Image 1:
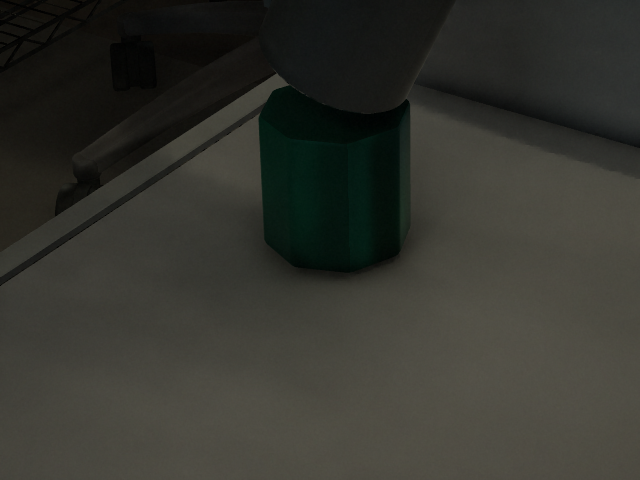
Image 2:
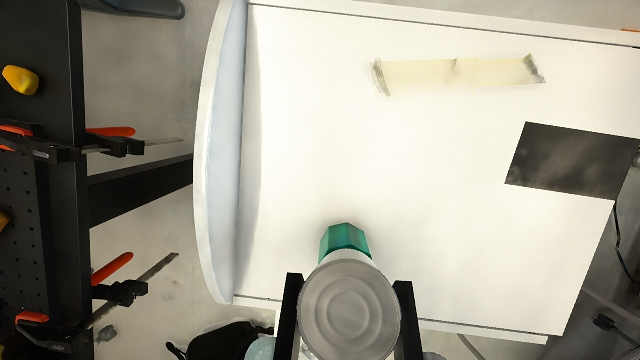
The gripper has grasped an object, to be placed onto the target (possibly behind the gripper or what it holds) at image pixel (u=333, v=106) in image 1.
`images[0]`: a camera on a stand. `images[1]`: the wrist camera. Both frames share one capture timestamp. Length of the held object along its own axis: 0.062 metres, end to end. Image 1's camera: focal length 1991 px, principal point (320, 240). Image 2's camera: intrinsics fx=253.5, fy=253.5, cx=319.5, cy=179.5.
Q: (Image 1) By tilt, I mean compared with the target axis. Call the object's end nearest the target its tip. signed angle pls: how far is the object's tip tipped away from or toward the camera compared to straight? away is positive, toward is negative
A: +8°
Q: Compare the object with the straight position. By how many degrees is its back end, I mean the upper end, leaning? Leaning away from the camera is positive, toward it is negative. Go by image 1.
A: -8°
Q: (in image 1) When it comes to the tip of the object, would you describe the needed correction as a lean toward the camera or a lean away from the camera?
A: Toward
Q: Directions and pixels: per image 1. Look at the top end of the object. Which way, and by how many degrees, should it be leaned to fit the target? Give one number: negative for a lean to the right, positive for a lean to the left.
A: +23°
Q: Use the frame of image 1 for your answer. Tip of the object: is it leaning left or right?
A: Left.
